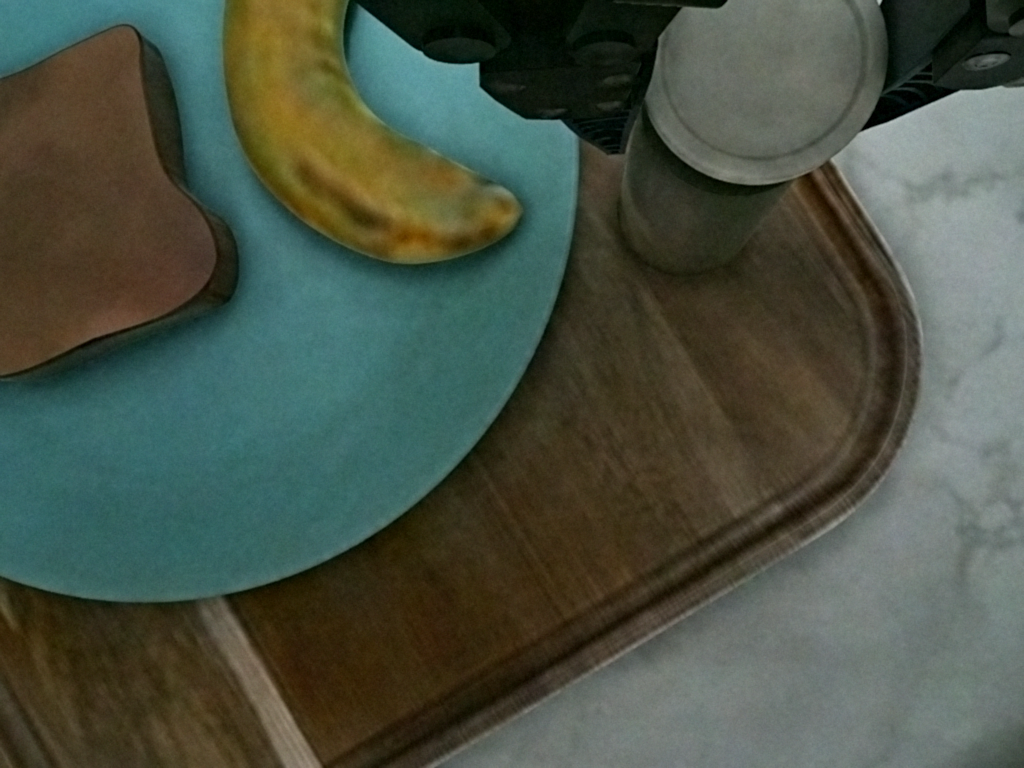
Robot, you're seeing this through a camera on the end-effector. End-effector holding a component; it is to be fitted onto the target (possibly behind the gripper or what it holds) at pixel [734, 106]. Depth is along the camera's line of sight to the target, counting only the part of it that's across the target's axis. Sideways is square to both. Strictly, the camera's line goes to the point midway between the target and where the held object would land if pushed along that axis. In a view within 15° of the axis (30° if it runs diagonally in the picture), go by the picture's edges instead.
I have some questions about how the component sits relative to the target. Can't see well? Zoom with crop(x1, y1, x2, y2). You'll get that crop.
crop(560, 0, 970, 410)
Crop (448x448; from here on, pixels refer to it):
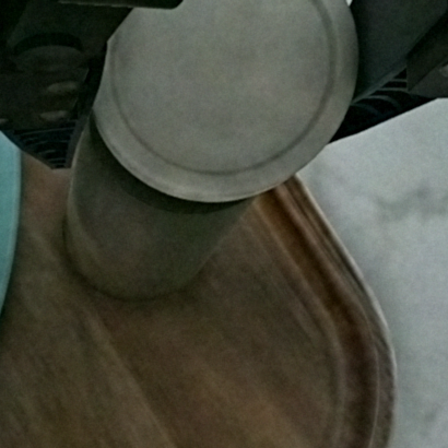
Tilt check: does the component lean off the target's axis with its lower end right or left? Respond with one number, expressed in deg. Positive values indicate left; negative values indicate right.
2
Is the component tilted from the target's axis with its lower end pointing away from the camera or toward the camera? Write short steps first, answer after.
If it were straight, the component would be seen about 25° from end-on
It's seen about 22° from end-on
Its upper end leans 25 - 22 = 3° toward the camera, so its lower end points away from the camera
So: Away
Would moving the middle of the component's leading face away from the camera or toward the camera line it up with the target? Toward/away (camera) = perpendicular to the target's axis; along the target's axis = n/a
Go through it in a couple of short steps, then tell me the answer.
Lower end at [215, 73], target at [190, 116]
Gap along the axis ≈ 26.0 mm
Pushed straight on, it lands at [186, 129]
Its miss has a component of 13.9 px toward the camera
Scale that way ≈ 5.24 px/mm
Offset = 13.9 / 5.24 = 2.7 mm
So: Away
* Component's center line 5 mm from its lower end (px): [222, 61]
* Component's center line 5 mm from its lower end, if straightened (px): [222, 60]
